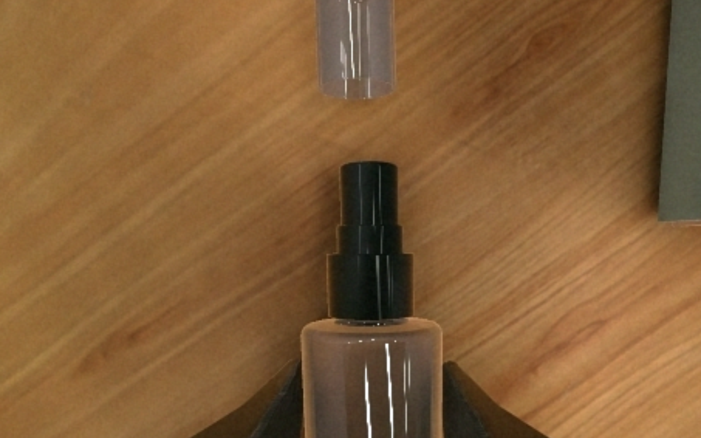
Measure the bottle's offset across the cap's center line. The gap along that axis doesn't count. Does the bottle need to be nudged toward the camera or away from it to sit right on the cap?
Away from it
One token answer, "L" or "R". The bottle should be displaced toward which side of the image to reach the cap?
L
